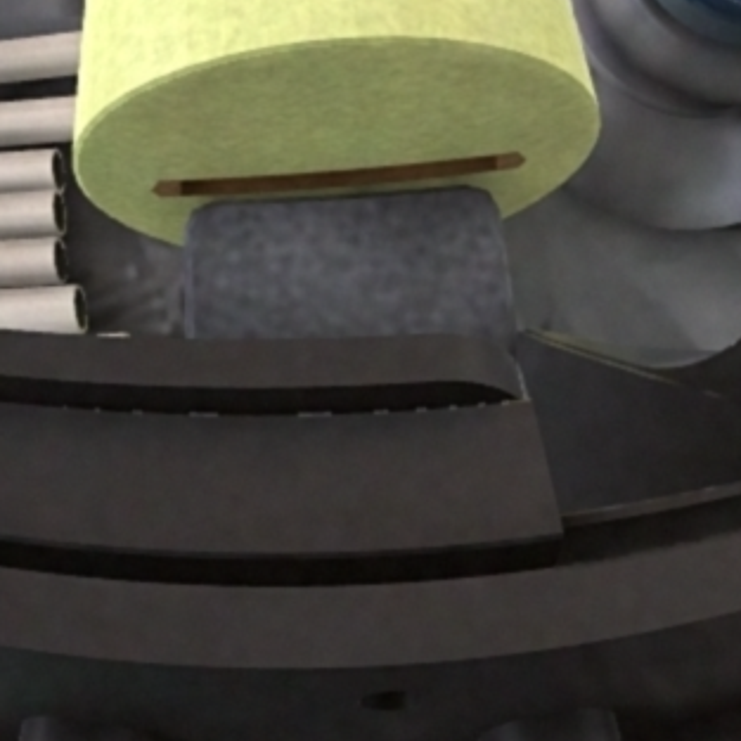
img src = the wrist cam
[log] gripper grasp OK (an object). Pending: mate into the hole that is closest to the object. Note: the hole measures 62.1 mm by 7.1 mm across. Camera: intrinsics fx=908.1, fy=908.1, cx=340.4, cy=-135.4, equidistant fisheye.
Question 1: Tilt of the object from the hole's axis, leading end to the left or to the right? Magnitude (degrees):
Right, 1°

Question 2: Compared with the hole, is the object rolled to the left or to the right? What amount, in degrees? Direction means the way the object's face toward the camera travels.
Right, 1°

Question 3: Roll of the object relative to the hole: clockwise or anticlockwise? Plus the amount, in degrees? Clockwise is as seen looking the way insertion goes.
Clockwise, 1°

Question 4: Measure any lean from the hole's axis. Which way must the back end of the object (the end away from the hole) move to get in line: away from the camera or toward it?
Toward it

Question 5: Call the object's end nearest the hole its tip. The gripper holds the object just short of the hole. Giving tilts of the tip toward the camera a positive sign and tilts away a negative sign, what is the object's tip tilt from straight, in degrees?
+5°

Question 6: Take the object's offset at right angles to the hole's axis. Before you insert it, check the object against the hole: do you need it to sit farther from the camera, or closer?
Closer

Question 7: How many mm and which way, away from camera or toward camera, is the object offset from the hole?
6.2 mm away from the camera.

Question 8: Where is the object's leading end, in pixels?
(340, 194)

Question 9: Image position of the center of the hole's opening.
(339, 178)

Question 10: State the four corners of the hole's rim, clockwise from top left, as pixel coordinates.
(170, 181), (508, 153), (502, 169), (177, 195)

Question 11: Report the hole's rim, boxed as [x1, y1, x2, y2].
[170, 153, 508, 195]

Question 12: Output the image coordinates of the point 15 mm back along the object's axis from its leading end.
(346, 269)

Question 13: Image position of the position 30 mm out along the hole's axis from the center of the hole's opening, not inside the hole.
(354, 334)

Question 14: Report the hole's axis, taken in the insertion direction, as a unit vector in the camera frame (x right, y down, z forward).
[-0.08, -0.73, 0.68]

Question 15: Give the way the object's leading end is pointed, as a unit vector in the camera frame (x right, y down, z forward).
[-0.07, -0.79, 0.61]

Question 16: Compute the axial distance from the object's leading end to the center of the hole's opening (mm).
0.6 mm

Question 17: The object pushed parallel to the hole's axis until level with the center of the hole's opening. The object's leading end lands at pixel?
(340, 191)
